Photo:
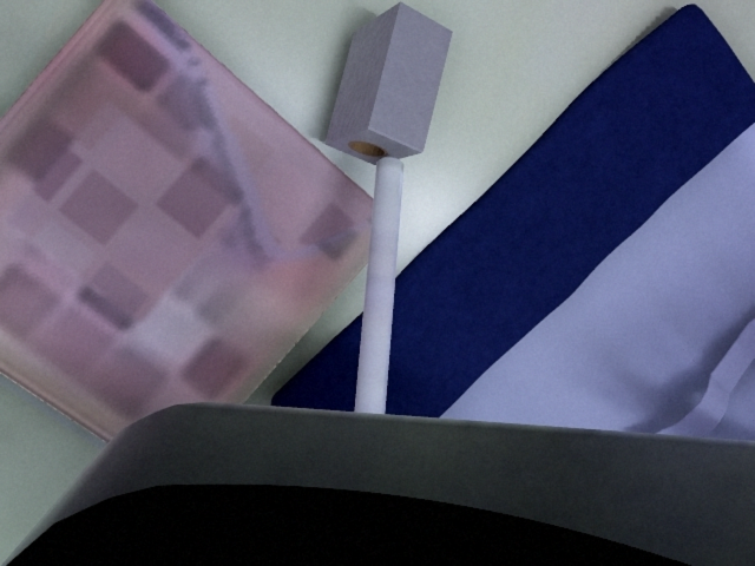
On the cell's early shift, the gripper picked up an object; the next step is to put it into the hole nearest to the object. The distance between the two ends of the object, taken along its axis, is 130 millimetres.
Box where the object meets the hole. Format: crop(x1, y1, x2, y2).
crop(330, 110, 490, 270)
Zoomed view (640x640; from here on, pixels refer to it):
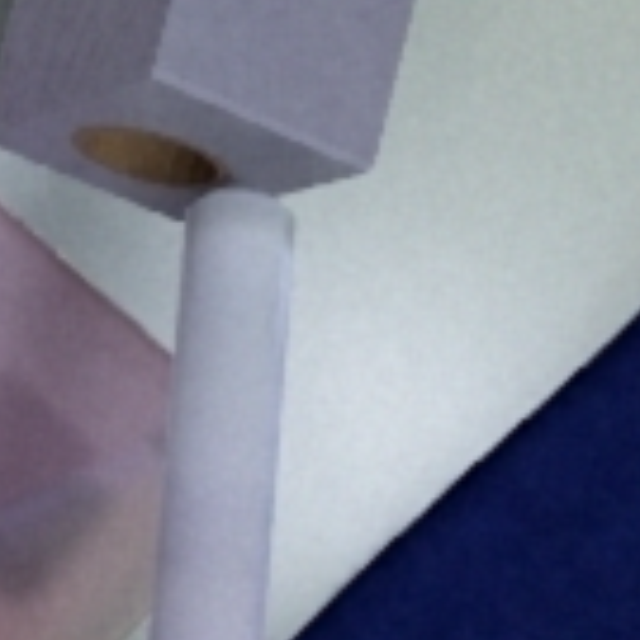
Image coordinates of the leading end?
(242, 203)
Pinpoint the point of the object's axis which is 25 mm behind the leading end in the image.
(212, 560)
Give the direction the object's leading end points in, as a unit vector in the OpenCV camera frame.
[0.08, -0.96, 0.25]
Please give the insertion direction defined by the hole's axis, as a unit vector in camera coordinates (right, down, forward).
[0.24, -0.97, 0.11]
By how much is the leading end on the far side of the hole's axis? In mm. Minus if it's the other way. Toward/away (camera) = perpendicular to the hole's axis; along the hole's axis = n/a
-4.5
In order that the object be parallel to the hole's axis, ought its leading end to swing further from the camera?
No
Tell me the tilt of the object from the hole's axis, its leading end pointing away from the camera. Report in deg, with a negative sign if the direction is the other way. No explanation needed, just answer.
9
